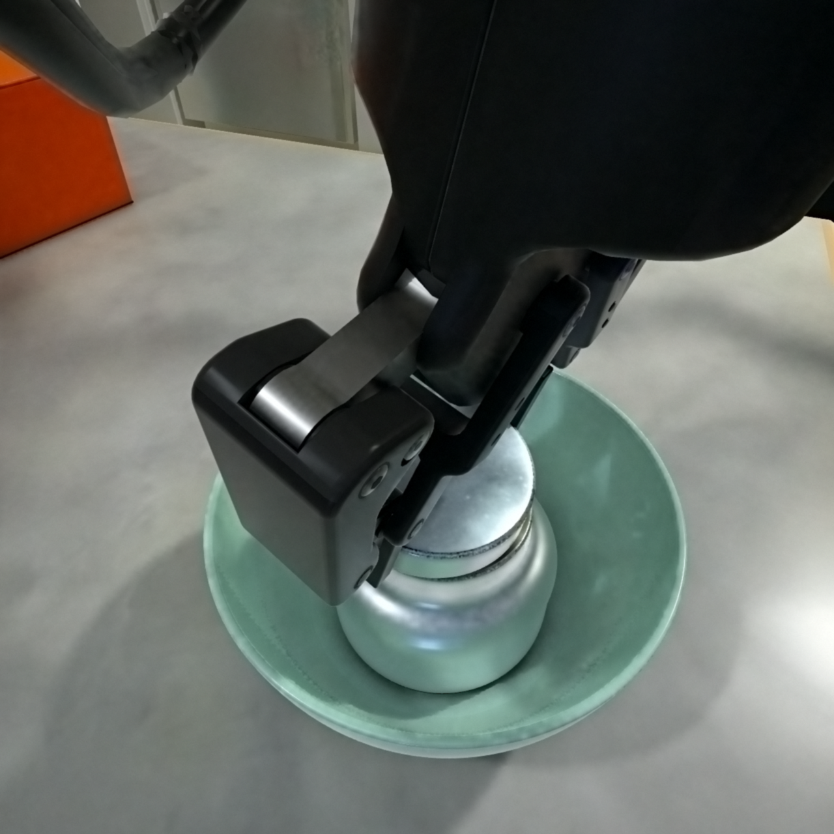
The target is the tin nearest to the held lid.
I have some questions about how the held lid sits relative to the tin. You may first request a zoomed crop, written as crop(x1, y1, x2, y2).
crop(210, 340, 590, 720)
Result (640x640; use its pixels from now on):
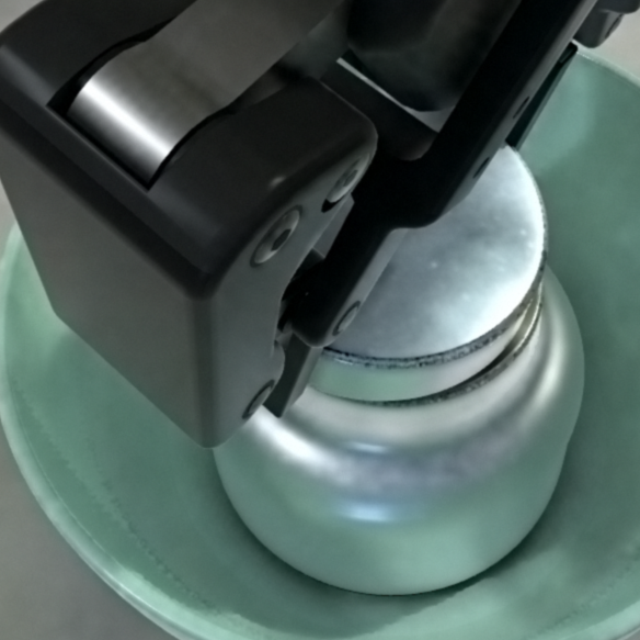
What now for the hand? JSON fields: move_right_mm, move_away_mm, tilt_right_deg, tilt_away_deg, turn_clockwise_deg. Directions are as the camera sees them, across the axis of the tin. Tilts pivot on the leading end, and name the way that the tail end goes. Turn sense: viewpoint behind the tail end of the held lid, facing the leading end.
{"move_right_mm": 4.7, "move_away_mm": -1.5, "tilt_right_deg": -7, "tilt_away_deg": 5, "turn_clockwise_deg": 0}
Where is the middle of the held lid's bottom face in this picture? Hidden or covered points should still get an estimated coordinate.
(369, 245)
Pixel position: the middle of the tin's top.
(393, 269)
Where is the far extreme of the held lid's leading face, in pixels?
(376, 117)
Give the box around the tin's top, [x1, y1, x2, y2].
[242, 158, 544, 406]
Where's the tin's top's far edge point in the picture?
(395, 157)
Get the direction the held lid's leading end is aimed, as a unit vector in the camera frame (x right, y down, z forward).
[-0.12, 0.62, 0.77]
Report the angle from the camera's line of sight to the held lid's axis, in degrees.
33°
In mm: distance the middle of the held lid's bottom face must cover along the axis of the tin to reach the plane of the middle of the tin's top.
5.5 mm
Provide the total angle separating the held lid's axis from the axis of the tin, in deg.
9°
